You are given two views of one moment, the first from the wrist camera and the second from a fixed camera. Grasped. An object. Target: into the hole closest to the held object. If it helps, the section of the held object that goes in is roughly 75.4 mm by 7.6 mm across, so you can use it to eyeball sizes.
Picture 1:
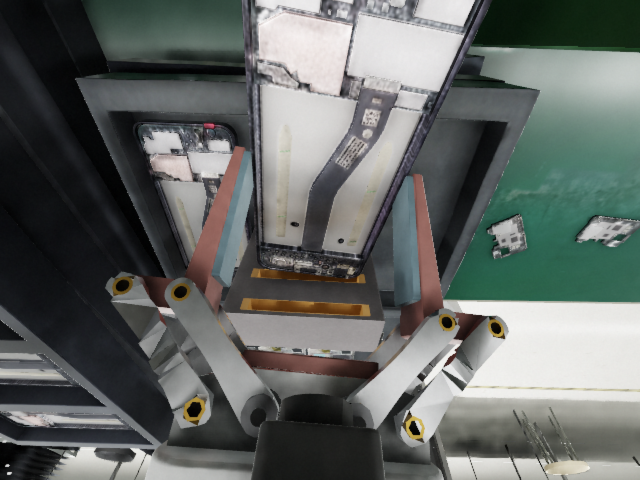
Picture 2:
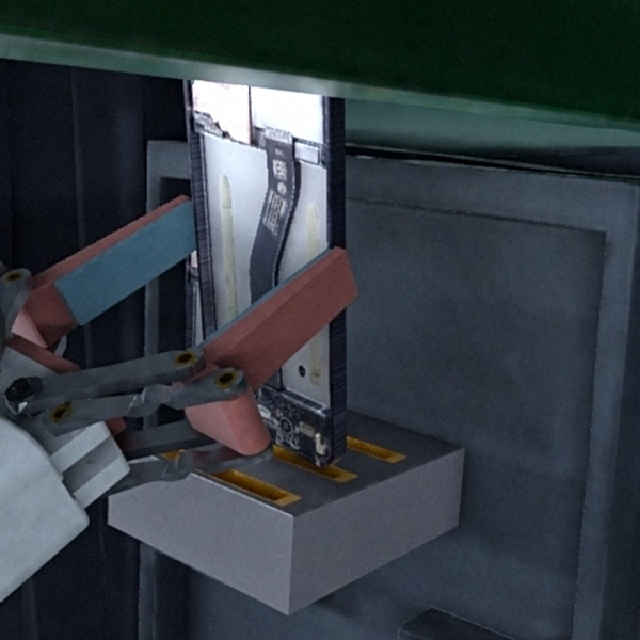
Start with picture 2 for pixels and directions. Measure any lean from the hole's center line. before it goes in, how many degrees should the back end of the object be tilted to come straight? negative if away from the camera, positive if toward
-12°
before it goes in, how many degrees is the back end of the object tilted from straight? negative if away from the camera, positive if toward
+12°
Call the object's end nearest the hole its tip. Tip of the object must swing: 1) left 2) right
1
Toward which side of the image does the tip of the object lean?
Right
